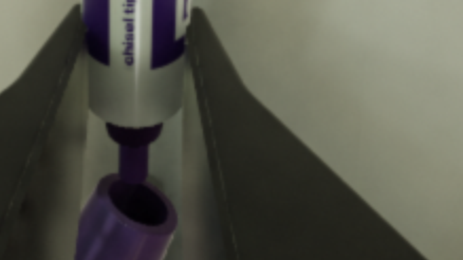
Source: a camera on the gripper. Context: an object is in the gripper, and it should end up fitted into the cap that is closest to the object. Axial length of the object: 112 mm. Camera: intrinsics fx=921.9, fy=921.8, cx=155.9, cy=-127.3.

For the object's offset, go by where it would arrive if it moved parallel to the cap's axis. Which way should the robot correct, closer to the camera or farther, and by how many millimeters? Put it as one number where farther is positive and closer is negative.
+1 mm
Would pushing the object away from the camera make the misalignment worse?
No
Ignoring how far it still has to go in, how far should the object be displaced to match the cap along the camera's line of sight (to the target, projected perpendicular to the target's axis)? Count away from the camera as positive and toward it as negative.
+1 mm
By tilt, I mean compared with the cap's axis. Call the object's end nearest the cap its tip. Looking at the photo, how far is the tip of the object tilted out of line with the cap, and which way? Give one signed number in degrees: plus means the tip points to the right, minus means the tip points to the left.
18.7°
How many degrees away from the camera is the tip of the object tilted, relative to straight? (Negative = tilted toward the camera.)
18.2°
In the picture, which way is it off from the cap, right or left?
left
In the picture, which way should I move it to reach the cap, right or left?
right
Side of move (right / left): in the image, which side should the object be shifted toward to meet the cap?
Right
